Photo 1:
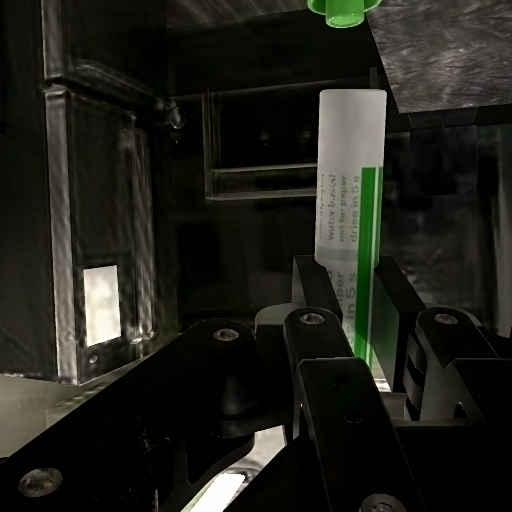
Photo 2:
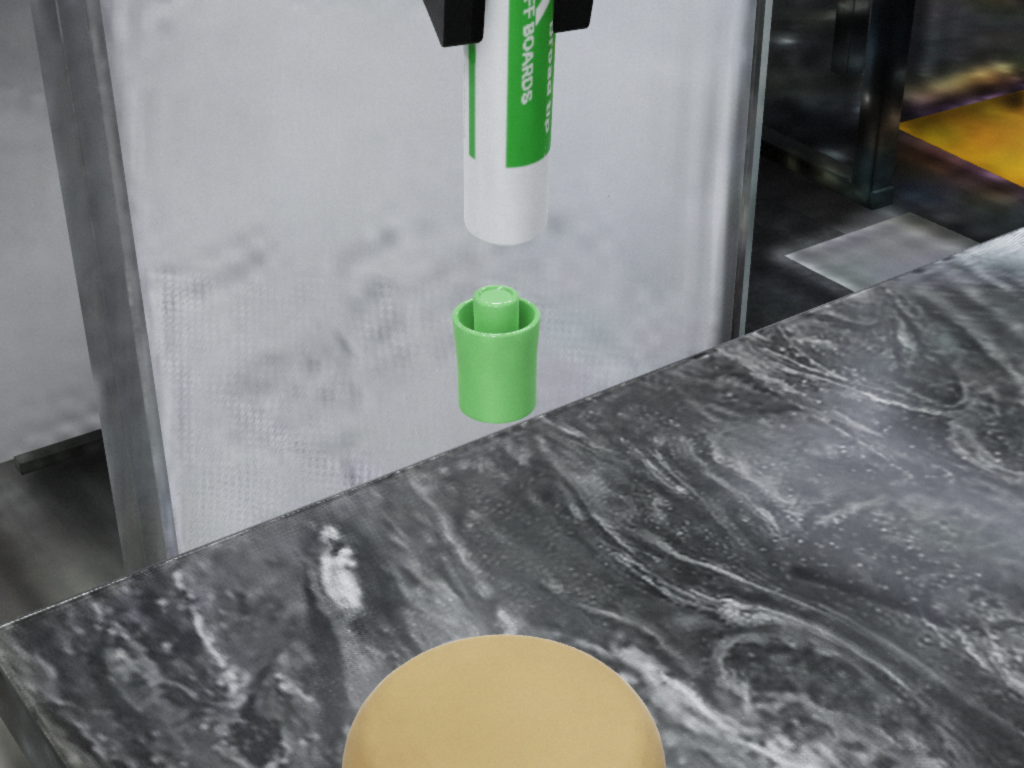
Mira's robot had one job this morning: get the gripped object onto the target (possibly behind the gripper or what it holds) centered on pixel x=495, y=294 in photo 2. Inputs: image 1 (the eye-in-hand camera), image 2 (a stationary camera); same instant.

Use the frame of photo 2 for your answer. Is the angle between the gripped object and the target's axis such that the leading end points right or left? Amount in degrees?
left, 1°
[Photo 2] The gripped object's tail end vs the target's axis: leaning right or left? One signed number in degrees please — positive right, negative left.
1
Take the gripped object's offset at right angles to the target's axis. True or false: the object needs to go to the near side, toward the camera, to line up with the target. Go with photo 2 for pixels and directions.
False
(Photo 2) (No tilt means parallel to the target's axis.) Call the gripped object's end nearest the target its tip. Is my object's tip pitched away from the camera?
Yes.
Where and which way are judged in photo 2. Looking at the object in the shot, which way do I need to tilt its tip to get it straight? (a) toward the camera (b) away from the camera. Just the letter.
a
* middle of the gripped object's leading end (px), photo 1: (353, 90)
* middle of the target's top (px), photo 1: (345, 22)
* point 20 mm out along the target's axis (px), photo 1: (347, 101)
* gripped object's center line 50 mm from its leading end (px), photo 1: (345, 278)
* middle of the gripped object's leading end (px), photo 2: (505, 222)
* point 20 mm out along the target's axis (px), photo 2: (494, 206)
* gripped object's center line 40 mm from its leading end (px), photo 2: (509, 48)
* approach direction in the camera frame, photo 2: [0.01, 0.86, 0.51]
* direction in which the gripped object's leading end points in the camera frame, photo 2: [-0.02, 0.75, 0.67]
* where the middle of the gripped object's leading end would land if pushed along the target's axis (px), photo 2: (506, 295)
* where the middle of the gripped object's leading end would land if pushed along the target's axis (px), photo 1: (351, 23)
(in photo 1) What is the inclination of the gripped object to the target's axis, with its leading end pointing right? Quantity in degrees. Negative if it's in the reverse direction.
4
